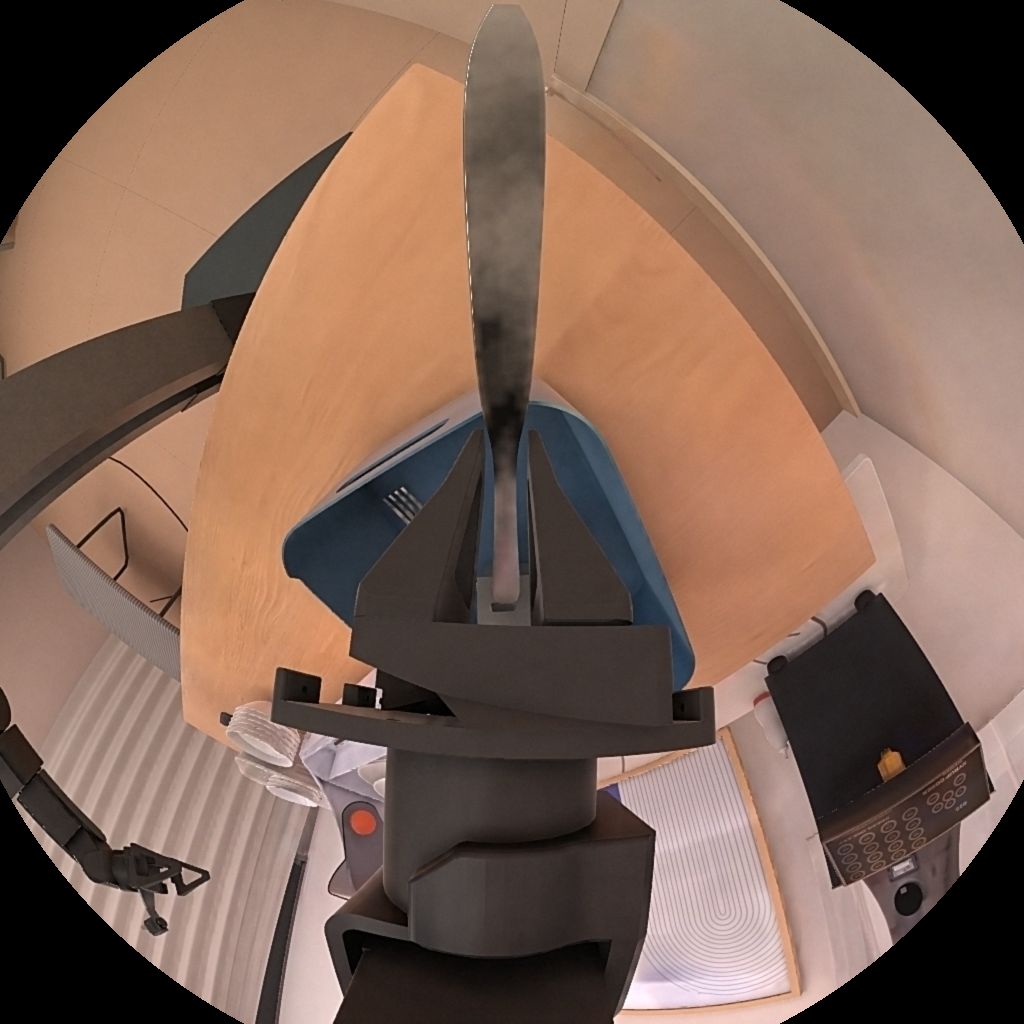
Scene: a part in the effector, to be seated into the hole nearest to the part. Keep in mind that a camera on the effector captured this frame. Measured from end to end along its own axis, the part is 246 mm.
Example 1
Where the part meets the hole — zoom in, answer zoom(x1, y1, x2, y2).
zoom(460, 560, 560, 660)
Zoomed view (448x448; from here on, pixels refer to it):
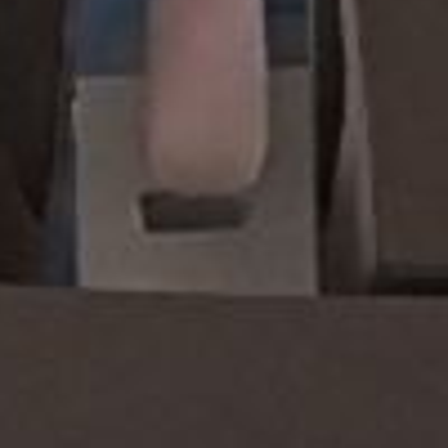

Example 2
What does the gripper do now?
Swing the part's back end 10° closer to the camera, pivoting on its leading end. Shift the part 0.20 cm left and 0.18 cm farther from the camera. Then guide it straight in.

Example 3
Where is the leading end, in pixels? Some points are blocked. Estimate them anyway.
(207, 185)

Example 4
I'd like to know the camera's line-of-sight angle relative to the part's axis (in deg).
26°

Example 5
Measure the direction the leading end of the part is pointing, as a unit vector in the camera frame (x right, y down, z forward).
[-0.01, 0.63, 0.78]

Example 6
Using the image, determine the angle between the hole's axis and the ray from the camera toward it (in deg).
16°

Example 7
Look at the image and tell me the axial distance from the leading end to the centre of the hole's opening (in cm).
1.73 cm

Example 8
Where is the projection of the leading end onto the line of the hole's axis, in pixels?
(190, 173)

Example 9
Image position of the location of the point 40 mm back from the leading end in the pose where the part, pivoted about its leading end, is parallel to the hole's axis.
(202, 79)
